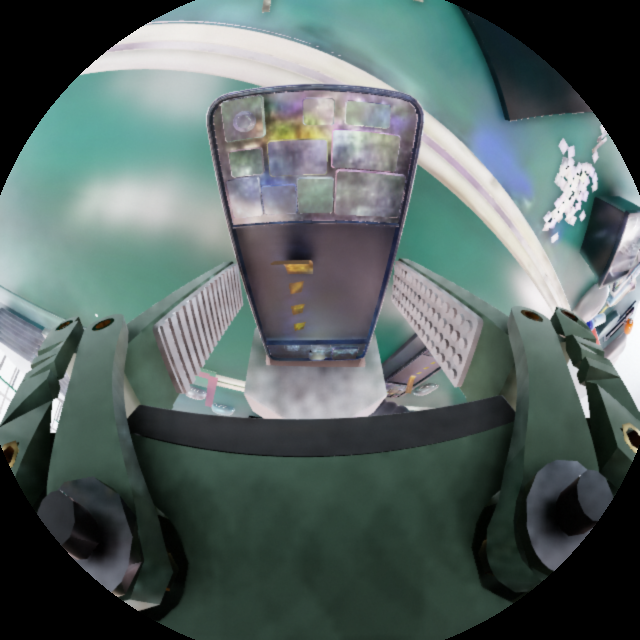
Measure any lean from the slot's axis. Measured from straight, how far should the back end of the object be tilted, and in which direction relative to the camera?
4°, away from the camera
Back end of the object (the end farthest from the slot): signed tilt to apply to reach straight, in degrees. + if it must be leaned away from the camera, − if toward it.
4°
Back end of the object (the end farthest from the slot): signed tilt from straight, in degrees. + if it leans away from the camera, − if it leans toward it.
-4°
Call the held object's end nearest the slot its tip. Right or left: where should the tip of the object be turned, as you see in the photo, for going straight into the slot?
left
